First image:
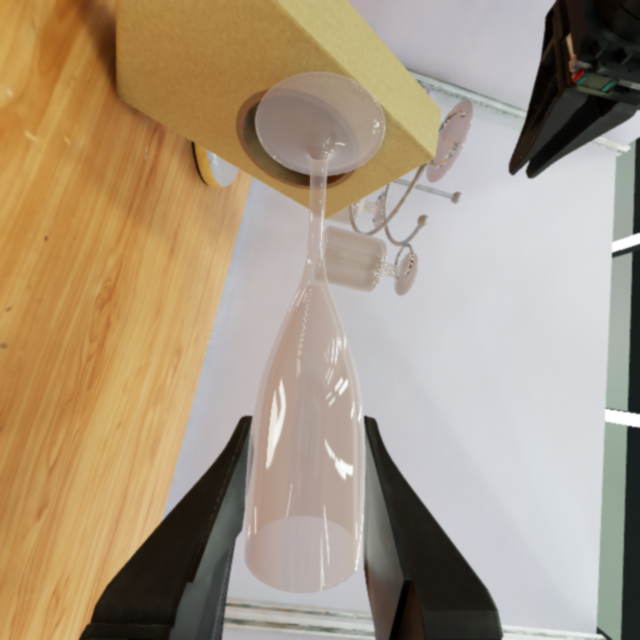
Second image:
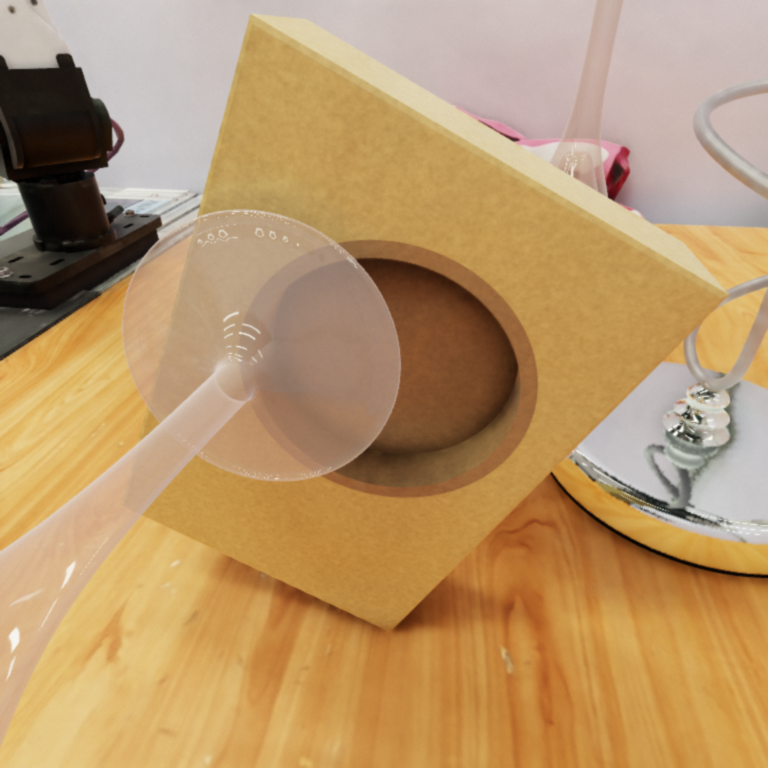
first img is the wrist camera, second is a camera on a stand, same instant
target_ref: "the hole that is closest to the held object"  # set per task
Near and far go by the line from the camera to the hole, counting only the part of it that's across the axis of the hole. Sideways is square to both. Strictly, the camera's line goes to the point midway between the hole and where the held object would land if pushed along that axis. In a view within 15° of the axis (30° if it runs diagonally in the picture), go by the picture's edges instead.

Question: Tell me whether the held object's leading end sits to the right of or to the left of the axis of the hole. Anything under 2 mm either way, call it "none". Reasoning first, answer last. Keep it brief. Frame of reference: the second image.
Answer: Leading end at [260, 357], hole at [381, 388]
Gap along the axis ≈ 9.6 mm
Pushed straight in, it lands at [274, 339]
Its miss has a component of 117.4 px to the left
Scale that way ≈ 3.8 px/mm
Offset = 117.4 / 3.8 = 30.9 mm
Answer: Left

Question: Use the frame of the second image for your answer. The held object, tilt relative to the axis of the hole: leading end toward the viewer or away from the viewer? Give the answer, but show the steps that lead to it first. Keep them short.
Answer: If it were straight, the held object would be seen about 39° from end-on
It's seen about 30° from end-on
Its tail end leans 39 - 30 = 9° toward the viewer, so its leading end points away from the viewer
Answer: Away
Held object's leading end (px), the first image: [320, 132]
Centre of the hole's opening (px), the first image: [298, 149]
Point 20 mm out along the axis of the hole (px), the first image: [291, 176]
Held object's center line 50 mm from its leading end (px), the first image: [316, 218]
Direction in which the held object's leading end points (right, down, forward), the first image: [0.04, -0.99, 0.12]
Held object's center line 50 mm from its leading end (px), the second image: [150, 466]
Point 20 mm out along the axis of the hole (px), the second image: [365, 434]
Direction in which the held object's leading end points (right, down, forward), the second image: [0.14, -0.40, 0.91]
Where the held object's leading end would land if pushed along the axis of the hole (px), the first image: [323, 117]
